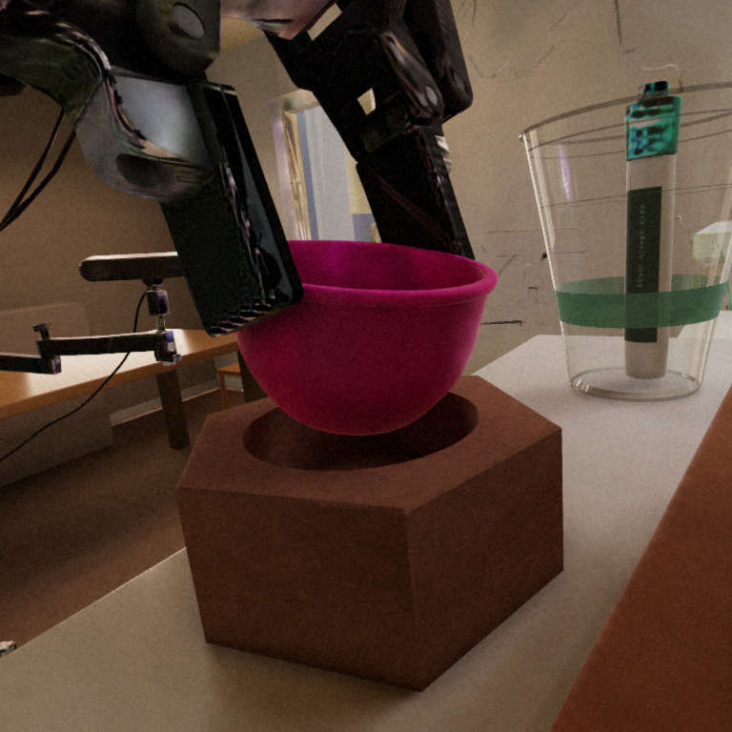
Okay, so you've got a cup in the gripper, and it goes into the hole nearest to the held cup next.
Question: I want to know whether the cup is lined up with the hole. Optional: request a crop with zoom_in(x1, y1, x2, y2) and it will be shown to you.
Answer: zoom_in(140, 170, 530, 560)
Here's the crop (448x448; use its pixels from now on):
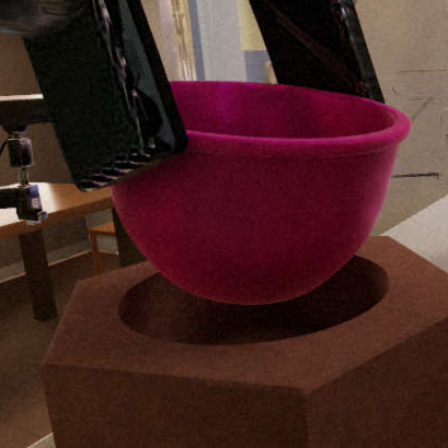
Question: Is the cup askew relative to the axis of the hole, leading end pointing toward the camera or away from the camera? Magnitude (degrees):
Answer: away, 9°
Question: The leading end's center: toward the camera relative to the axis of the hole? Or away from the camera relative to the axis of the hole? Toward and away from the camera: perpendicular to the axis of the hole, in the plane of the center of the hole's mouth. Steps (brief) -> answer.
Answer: Leading end at (243, 266), hole at (253, 286)
Gap along the axis ≈ 3.5 mm
Pushed straight in, it lands at (244, 282)
Its miss has a component of 4.5 px away from the camera
Scale that way ≈ 1.56 px/mm
Offset = 4.5 / 1.56 = 2.9 mm
So: away
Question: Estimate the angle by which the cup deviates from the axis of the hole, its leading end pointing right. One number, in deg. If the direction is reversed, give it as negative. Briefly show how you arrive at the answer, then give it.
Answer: Leading end at (243, 266)
30 mm back along its center line: (251, 127)
If it were straight, that would be at (226, 125)
The difference has a component of 24.0 px right
At about 5.07 px/mm, that's 24.0 / 5.07 = 4.7 mm
Its back end leans asin(4.7 / 30) = 9° that way, so its leading end points left
So: -9
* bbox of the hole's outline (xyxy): [117, 247, 389, 344]
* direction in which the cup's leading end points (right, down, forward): [-0.07, 0.93, 0.37]
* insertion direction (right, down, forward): [0.10, 0.97, 0.23]
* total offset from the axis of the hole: 3.4 mm
